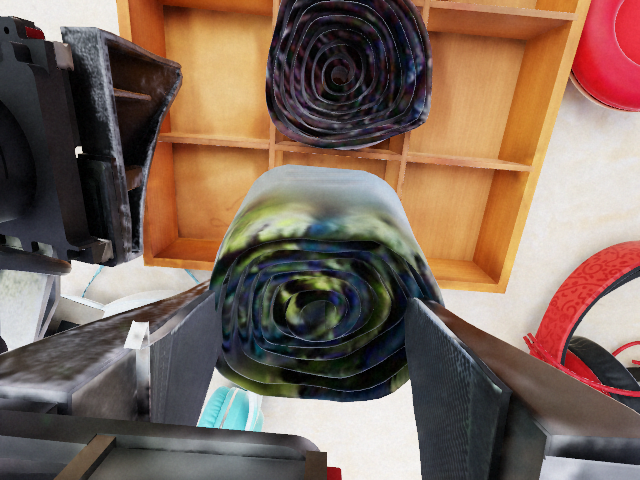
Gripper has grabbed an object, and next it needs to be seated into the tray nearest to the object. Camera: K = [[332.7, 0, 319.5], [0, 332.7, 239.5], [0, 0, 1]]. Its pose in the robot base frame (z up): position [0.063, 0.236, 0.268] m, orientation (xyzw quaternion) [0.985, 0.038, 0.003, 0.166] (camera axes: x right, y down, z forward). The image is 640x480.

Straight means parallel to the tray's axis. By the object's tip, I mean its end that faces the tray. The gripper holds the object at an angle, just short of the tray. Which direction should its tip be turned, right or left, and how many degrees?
Left, 2 degrees
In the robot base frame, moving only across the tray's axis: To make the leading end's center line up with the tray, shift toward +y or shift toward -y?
-y
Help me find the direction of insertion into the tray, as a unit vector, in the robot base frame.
[0.00, 0.00, -1.00]
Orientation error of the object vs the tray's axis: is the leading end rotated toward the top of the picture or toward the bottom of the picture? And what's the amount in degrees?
Up, 12°
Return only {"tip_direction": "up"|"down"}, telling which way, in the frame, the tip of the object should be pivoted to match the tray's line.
{"tip_direction": "down"}
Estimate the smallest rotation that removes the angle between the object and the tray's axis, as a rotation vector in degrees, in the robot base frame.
[-12, 1, 0]
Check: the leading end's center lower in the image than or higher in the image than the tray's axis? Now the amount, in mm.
Higher, 2.4 mm
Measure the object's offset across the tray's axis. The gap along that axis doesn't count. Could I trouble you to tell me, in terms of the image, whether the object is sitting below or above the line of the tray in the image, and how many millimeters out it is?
Above, 2.4 mm
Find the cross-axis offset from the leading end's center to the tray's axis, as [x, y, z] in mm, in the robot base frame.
[6.7, -1.8, 0.0]
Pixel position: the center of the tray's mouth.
(332, 216)
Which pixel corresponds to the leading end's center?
(323, 241)
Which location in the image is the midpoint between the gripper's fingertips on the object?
(315, 320)
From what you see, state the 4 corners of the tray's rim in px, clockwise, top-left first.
(274, 149), (401, 159), (383, 275), (270, 267)
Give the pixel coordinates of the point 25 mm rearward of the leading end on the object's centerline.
(321, 269)
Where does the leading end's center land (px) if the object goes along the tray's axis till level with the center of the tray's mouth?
(322, 213)
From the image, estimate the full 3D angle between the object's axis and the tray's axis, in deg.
12°
